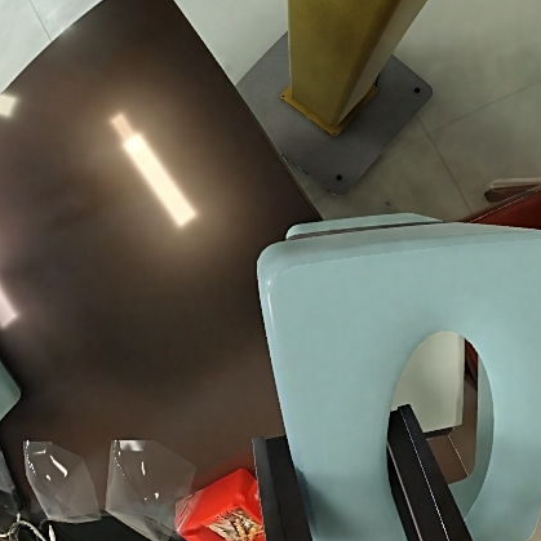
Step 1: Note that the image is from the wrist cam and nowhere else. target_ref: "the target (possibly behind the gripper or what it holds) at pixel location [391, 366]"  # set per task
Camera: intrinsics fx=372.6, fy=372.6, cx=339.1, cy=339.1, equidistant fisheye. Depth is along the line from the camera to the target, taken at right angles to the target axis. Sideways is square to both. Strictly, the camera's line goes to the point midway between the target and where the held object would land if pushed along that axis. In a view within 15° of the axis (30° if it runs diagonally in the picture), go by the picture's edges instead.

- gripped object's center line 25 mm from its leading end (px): (405, 406)
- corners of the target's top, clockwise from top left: (297, 289), (464, 269), (462, 425), (322, 451)
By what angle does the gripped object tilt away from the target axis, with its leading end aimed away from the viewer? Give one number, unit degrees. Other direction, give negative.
1.3
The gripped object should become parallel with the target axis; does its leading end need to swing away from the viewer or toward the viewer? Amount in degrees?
1.3 deg toward
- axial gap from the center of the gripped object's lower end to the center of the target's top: 19.4 mm
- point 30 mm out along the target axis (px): (405, 390)
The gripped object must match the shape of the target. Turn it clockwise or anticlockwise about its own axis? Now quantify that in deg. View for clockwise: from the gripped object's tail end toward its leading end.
0.3 deg clockwise
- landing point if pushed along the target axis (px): (381, 371)
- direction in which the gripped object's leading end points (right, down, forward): [-0.19, -0.25, 0.95]
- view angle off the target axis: 27.3 deg
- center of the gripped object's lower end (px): (389, 386)
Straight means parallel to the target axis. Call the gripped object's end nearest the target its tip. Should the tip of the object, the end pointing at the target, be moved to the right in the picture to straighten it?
Yes
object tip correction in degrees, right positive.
6.3
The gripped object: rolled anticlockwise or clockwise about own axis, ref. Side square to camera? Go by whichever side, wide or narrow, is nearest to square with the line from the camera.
clockwise
